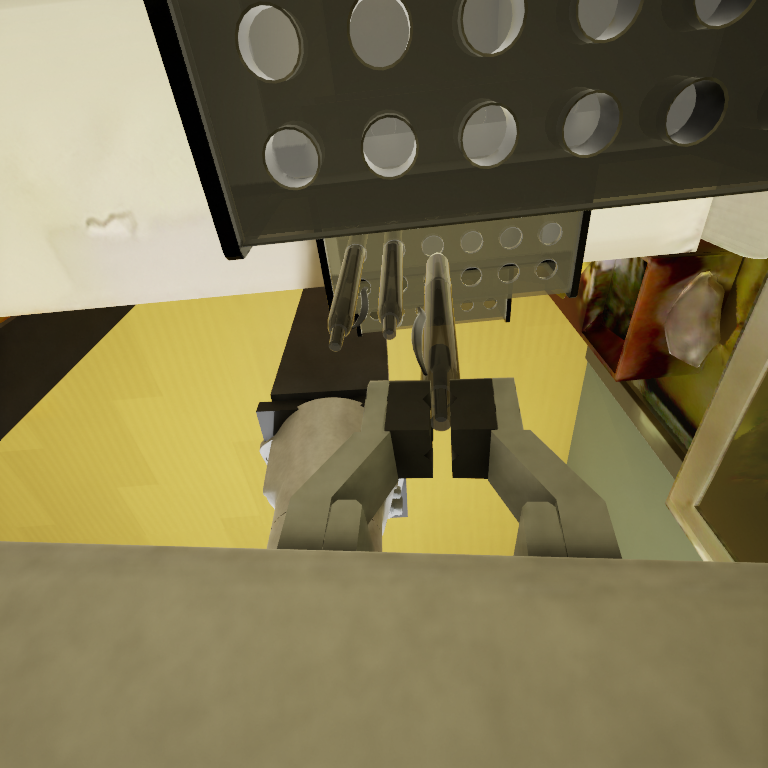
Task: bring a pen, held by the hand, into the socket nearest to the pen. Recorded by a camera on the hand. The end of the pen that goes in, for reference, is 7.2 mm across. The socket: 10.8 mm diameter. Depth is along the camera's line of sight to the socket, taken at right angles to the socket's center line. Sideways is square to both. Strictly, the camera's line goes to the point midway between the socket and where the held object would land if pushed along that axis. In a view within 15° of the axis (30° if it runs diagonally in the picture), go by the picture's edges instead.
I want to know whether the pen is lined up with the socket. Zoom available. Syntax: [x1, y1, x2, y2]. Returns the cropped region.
[390, 210, 490, 310]
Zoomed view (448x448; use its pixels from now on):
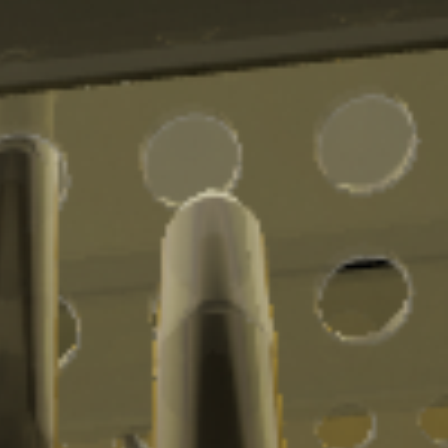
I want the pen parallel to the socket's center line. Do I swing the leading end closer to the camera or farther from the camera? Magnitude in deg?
closer, 6.6°
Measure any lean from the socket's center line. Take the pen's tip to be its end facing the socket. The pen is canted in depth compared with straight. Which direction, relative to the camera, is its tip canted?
Away from the camera
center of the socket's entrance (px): (192,164)
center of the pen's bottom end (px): (211,205)
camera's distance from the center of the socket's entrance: 24.9 cm
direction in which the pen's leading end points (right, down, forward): [0.10, -0.51, 0.86]
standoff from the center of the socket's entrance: 16.4 mm
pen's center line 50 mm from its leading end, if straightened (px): (277,394)
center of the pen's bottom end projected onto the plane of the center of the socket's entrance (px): (195,157)
